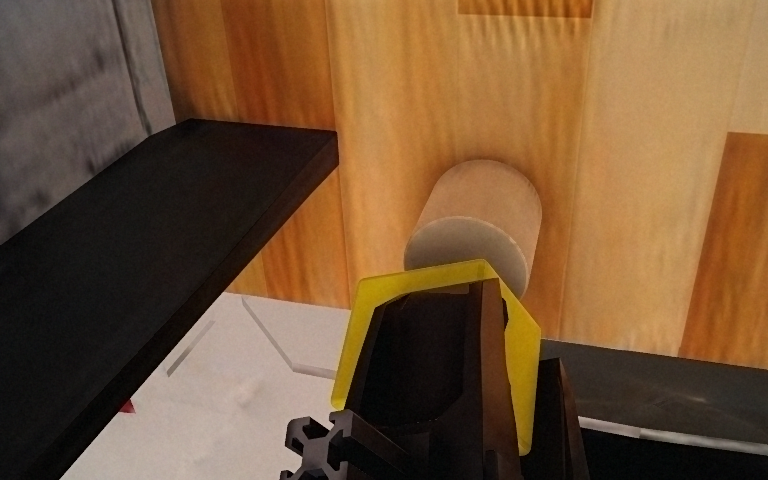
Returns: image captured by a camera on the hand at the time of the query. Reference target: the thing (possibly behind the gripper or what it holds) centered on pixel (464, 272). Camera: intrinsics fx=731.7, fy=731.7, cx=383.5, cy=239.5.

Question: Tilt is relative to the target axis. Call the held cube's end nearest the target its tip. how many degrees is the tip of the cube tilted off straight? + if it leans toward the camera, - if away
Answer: +22°

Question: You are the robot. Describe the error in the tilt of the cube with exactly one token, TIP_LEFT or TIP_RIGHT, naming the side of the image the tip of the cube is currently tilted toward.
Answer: TIP_LEFT

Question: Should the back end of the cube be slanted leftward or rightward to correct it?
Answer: It should be slanted leftward.
